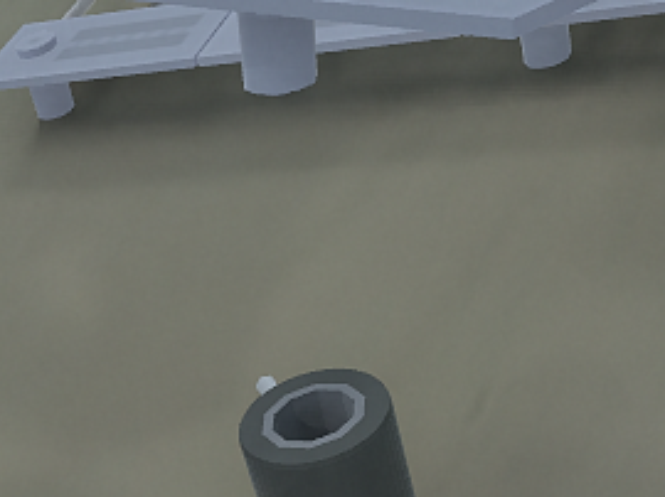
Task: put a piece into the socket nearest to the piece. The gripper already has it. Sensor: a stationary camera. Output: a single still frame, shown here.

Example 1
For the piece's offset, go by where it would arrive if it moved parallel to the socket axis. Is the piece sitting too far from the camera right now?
Yes
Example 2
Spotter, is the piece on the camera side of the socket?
No
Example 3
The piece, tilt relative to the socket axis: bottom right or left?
left
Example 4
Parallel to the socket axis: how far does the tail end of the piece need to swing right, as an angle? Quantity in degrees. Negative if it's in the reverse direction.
-11
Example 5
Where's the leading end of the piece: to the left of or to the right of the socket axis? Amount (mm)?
right, 4.6 mm
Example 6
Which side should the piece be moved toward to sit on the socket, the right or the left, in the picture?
left
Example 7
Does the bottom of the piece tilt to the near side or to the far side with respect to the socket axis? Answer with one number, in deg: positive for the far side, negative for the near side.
-10
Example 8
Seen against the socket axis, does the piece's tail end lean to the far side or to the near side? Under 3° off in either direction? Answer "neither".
far side
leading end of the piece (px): x=280, y=82
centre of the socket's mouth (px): x=313, y=415
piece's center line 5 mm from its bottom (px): x=276, y=22
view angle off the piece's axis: 74°
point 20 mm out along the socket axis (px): x=263, y=233
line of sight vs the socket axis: 55°
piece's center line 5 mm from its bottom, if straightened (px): x=266, y=29
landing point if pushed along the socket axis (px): x=352, y=364
